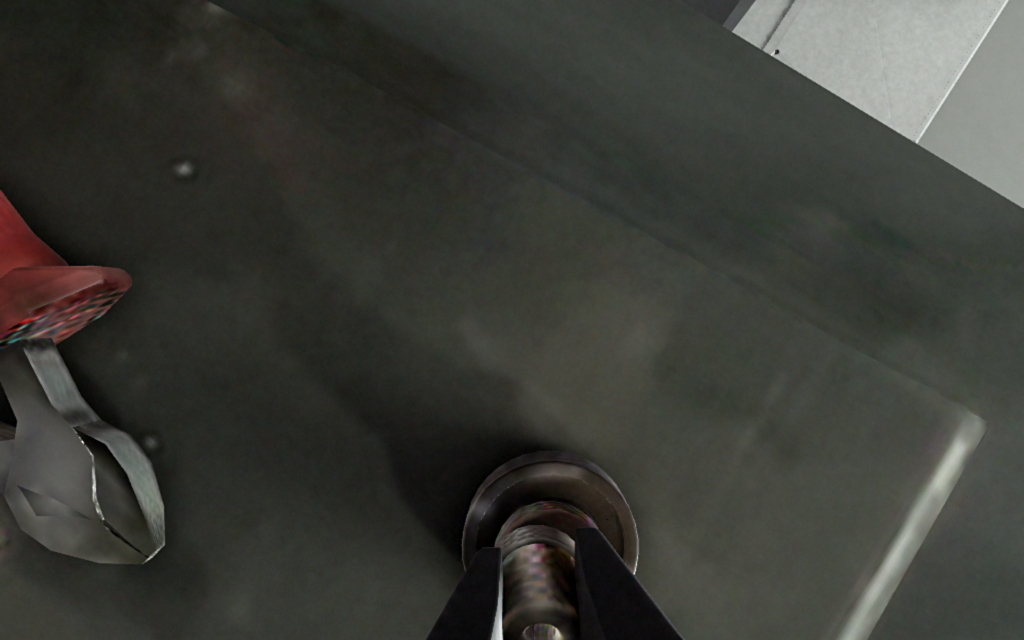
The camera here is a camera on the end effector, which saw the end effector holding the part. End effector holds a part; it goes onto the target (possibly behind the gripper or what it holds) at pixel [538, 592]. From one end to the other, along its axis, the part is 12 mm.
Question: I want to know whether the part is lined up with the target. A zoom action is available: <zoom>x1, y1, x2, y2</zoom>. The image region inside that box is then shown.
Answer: <zoom>450, 390, 690, 630</zoom>
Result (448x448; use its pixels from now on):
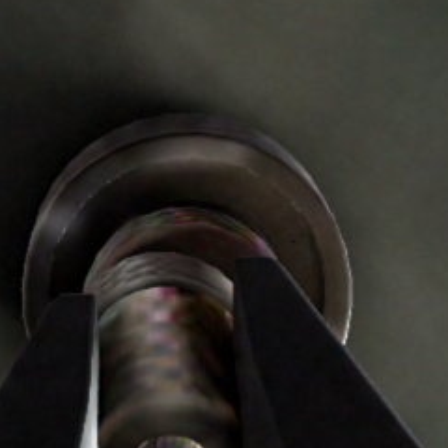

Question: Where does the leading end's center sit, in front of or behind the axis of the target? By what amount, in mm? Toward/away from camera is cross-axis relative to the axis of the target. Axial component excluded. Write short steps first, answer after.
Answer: Leading end at (165, 336), target at (165, 378)
Gap along the axis ≈ 4.0 mm
Pushed straight on, it lands at (164, 319)
Its miss has a component of 59.1 px toward the viewer
Scale that way ≈ 12.52 px/mm
Offset = 59.1 / 12.52 = 4.7 mm
Final answer: In front, 4.7 mm

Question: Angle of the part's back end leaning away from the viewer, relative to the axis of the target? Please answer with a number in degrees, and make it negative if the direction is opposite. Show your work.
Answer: If it were straight, the part would be seen about 18° from end-on
It's seen about 44° from end-on
Its back end leans 44 - 18 = 26° away from the viewer, so its leading end points toward the viewer
Final answer: 26

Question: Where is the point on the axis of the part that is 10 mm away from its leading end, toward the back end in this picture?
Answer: (171, 439)

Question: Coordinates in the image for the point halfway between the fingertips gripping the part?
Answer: (165, 338)

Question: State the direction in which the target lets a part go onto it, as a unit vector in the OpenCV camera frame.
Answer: [0.01, -0.02, 1.00]

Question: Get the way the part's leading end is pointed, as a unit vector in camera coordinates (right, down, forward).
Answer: [-0.01, -0.45, 0.89]

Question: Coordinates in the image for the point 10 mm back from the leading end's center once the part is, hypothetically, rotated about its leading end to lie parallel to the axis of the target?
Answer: (168, 382)
